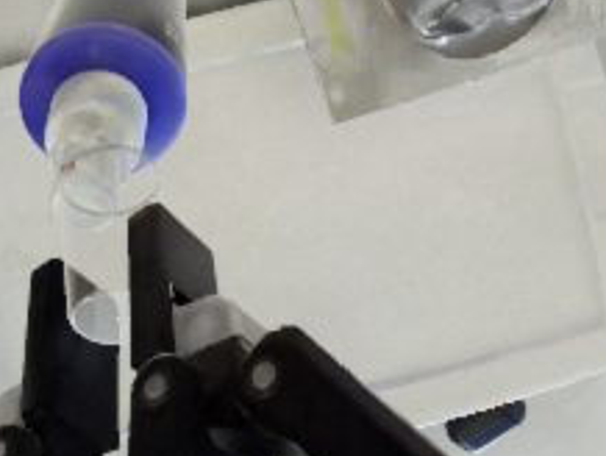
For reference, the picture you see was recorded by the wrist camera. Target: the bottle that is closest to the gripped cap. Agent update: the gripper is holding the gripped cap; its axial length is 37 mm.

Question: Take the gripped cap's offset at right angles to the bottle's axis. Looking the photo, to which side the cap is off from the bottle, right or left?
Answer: Right
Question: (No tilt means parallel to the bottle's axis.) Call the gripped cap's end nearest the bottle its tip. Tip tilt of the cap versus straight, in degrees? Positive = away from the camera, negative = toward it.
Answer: -12°
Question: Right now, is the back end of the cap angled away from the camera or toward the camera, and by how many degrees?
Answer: Away from the camera, 12 degrees
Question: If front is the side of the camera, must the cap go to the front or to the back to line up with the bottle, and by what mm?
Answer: To the back, 12 mm.
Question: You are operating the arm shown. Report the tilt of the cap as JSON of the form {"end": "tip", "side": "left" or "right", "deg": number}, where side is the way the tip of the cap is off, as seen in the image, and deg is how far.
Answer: {"end": "tip", "side": "left", "deg": 10}
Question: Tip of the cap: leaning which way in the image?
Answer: Left
